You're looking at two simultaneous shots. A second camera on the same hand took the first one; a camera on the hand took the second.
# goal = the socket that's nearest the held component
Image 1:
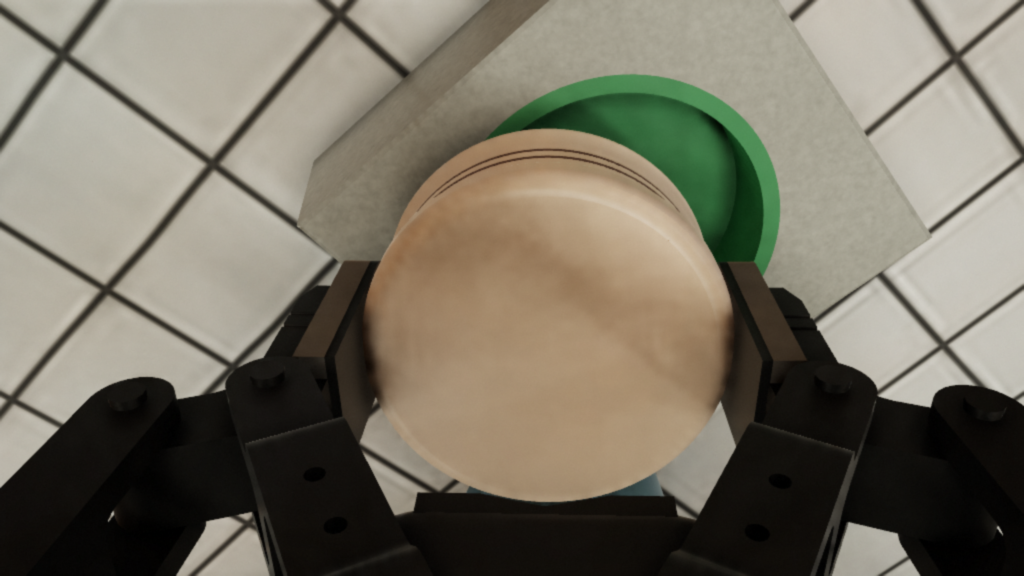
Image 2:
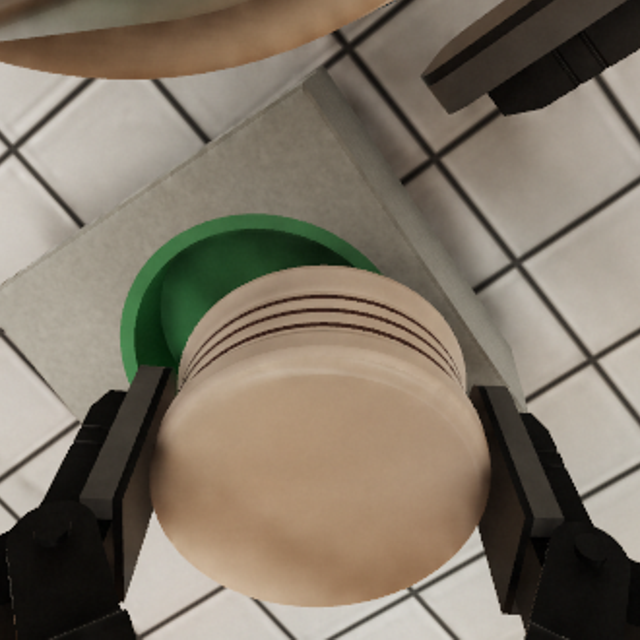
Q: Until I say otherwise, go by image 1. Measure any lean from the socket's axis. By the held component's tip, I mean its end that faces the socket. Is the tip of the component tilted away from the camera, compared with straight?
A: Yes
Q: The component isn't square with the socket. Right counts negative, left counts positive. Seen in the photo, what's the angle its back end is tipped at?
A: 5°
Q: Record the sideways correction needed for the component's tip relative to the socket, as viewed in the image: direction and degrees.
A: Left, 5°
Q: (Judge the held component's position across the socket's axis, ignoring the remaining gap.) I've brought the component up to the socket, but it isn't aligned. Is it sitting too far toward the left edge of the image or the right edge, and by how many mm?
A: The left edge, 16.1 mm
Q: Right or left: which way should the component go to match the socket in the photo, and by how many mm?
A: Right, 16.1 mm
